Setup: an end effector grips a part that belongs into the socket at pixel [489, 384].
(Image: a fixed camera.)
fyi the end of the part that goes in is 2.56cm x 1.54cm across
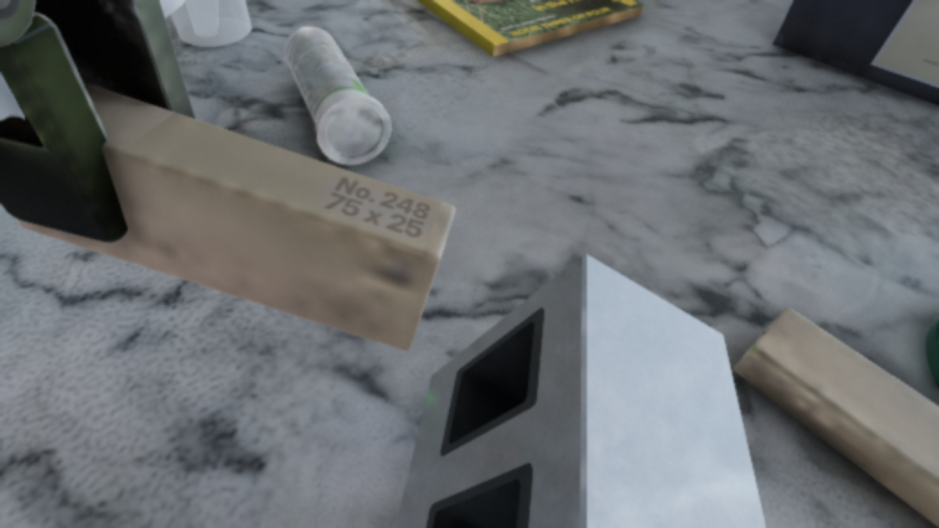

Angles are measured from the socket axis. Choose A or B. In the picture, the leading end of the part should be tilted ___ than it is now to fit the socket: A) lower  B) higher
A
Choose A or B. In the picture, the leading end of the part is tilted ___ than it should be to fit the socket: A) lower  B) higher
B
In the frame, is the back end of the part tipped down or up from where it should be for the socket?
down
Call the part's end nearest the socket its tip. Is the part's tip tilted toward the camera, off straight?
Yes.
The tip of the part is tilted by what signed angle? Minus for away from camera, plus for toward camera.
+14°
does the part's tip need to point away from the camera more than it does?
yes
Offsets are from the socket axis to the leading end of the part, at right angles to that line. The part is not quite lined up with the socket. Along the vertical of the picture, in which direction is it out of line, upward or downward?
Upward
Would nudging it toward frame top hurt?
Yes
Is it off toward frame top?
Yes
